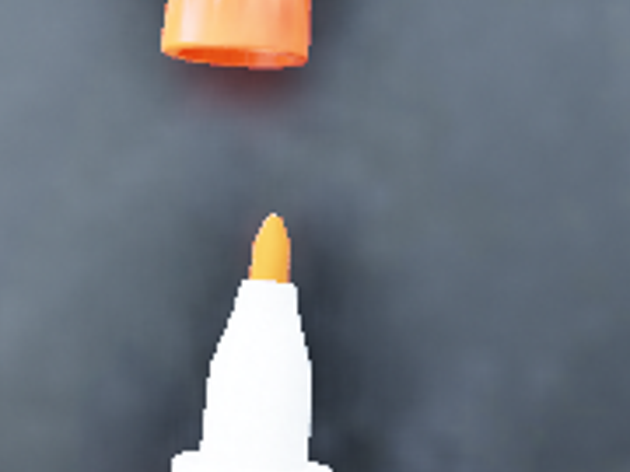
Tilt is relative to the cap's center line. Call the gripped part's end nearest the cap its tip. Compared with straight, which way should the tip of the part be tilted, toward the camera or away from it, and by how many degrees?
Toward the camera, 6°
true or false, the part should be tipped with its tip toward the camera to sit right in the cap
true
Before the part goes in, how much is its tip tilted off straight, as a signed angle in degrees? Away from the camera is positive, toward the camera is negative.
+6°
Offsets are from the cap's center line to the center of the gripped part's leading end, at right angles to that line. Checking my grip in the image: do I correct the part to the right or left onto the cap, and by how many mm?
Left, 5.2 mm
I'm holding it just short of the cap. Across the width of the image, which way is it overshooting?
To the right.
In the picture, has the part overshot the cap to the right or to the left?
It has overshot to the right.
